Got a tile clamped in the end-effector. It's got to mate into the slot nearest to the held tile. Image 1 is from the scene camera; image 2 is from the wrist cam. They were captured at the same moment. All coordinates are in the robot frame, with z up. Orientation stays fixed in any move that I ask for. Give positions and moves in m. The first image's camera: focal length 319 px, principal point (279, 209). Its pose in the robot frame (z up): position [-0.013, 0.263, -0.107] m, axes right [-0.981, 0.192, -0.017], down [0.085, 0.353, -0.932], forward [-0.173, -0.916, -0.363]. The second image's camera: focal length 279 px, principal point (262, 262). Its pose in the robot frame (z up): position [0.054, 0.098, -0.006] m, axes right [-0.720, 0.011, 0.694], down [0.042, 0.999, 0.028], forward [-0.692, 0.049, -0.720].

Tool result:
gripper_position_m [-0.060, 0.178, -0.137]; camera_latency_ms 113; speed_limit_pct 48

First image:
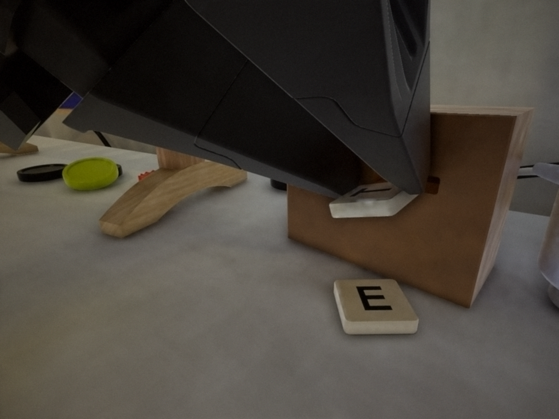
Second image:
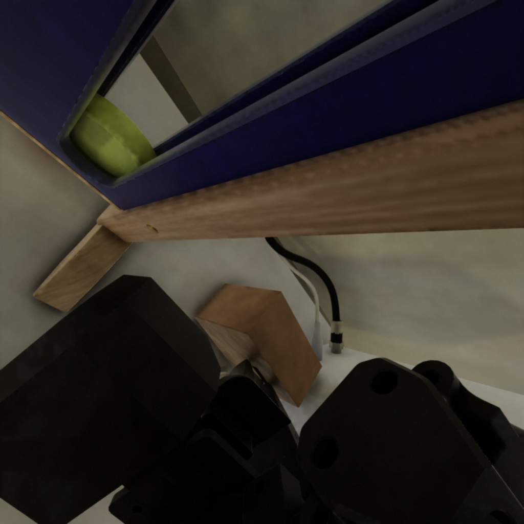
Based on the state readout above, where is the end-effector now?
[-0.060, 0.178, -0.137]
